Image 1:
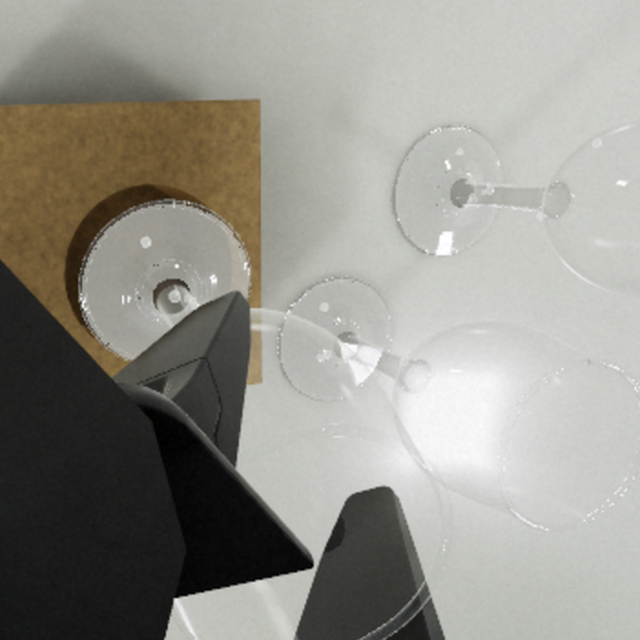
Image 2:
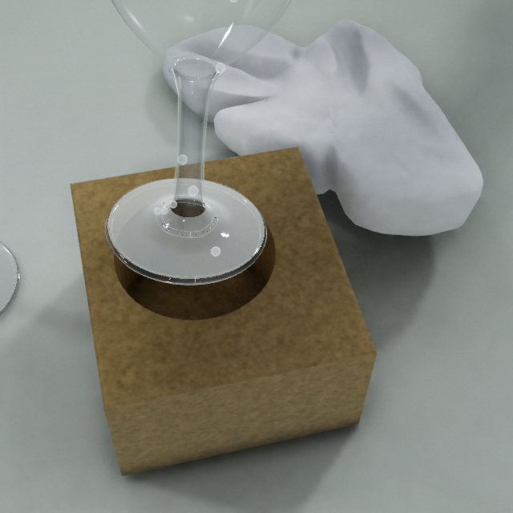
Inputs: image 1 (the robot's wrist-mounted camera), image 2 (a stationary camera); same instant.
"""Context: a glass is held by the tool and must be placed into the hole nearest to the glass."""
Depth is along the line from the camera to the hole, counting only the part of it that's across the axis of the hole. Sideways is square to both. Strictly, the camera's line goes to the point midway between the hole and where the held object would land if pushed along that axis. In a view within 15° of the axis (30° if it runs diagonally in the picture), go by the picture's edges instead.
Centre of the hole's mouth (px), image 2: (195, 252)
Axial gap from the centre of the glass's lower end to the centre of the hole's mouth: 9 mm
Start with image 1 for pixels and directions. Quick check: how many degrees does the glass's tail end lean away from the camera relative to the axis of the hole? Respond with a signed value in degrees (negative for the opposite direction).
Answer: -1.2
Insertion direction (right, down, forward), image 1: [-0.29, -0.25, 0.92]
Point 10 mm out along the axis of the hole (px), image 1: (159, 277)
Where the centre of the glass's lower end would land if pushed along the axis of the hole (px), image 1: (157, 280)
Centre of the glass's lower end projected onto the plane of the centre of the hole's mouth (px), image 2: (187, 247)
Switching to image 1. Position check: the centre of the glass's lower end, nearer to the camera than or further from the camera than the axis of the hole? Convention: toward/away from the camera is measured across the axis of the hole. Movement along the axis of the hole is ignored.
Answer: Further
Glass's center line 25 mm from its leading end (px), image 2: (190, 173)
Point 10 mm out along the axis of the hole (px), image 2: (193, 234)
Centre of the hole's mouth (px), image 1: (151, 273)
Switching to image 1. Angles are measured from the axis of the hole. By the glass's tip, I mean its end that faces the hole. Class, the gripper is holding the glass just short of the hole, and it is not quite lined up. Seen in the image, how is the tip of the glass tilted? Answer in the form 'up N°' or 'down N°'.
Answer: up 12.2°
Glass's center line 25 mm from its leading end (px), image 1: (179, 313)
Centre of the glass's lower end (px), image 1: (165, 285)
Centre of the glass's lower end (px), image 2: (186, 231)
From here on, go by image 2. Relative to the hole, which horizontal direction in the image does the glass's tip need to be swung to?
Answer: Right
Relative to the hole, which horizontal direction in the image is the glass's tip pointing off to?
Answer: Left
